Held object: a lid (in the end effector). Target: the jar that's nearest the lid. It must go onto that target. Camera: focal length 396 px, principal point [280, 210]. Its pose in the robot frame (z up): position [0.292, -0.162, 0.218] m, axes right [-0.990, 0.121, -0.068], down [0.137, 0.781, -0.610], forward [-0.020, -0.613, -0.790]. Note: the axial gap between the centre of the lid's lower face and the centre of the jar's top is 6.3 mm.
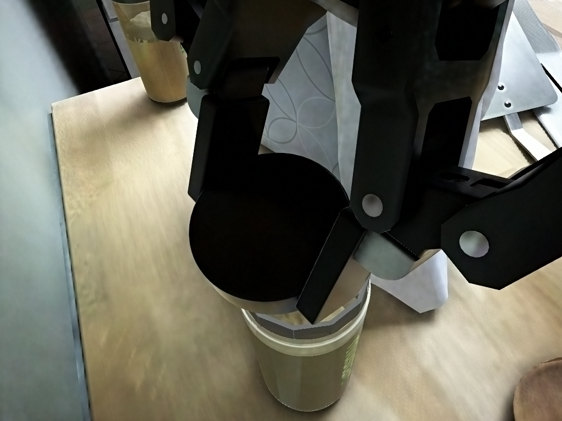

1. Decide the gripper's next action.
Swing the lid's top 6 degrees to the right and 9 degrees further from the camera, pivoting on its leading end. Move the lid 7.8 mm to the right and 7.3 mm nearer to the camera. Then guide it straight on.
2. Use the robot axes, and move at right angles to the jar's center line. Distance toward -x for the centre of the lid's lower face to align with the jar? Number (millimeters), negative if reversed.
7.4
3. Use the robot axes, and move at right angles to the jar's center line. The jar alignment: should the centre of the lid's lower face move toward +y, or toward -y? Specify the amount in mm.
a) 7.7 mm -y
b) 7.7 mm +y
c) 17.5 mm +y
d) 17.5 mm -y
b
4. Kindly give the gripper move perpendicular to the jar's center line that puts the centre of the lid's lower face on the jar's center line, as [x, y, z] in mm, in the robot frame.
[-7.4, 7.7, 0.0]
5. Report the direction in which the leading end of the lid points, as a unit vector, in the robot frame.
[-0.11, -0.14, -0.98]
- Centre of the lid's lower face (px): [275, 237]
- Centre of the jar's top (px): [301, 264]
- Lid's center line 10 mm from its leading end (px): [269, 224]
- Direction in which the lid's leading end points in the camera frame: [0.15, 0.47, 0.87]
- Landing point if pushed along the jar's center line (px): [276, 247]
